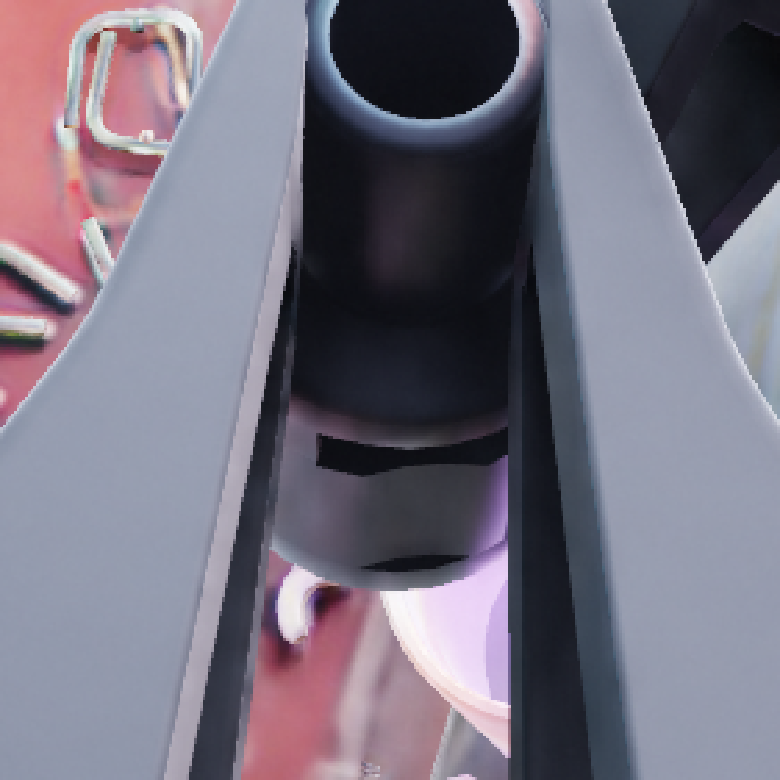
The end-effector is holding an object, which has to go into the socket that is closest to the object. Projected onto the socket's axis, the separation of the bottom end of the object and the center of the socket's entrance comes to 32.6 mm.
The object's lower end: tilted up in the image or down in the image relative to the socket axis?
Down
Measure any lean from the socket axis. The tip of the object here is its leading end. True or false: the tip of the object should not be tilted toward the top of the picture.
False
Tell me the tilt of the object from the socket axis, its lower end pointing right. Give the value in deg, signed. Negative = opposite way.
-11.5
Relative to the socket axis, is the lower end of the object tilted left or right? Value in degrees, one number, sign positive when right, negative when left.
-11.5
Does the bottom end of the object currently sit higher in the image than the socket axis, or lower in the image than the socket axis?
Higher
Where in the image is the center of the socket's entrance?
(553, 545)
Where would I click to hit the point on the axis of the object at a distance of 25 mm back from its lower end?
(405, 265)
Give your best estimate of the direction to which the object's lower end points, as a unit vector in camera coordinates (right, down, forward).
[-0.07, 0.47, 0.88]
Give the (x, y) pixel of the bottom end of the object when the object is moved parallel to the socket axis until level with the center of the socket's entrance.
(456, 512)
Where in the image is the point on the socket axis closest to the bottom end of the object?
(504, 455)
